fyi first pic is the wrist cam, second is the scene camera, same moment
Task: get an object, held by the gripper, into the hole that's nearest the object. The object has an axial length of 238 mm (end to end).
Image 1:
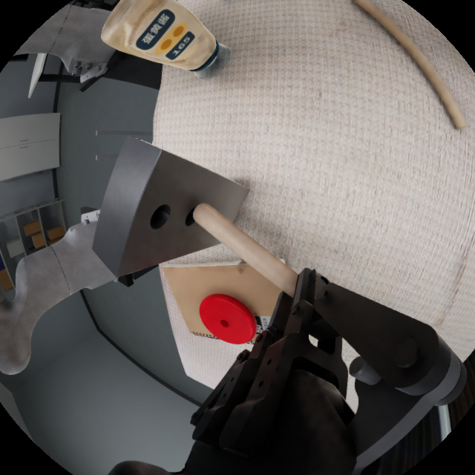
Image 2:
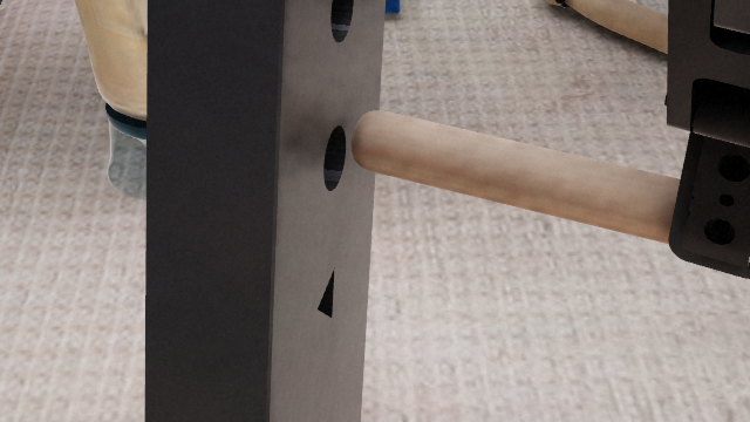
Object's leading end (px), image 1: (197, 209)
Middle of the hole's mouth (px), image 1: (192, 216)
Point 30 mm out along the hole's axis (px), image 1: (225, 237)
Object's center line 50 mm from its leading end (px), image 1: (255, 252)
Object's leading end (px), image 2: (357, 136)
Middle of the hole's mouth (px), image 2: (335, 158)
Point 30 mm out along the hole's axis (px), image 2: (455, 175)
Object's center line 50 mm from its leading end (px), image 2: (553, 181)
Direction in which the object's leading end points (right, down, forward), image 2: [-0.91, -0.23, 0.35]
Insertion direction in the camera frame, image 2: [-0.95, -0.14, 0.27]
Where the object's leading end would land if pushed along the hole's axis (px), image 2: (345, 134)
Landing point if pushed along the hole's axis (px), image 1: (194, 207)

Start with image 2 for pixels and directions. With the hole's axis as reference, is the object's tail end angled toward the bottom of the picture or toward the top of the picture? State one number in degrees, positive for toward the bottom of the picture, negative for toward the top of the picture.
5

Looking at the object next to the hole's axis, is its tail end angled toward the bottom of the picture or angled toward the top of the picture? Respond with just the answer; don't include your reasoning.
Down

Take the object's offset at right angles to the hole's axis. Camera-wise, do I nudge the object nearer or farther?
nearer

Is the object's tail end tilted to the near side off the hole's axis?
Yes

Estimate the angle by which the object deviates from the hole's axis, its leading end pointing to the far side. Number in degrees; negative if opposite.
5
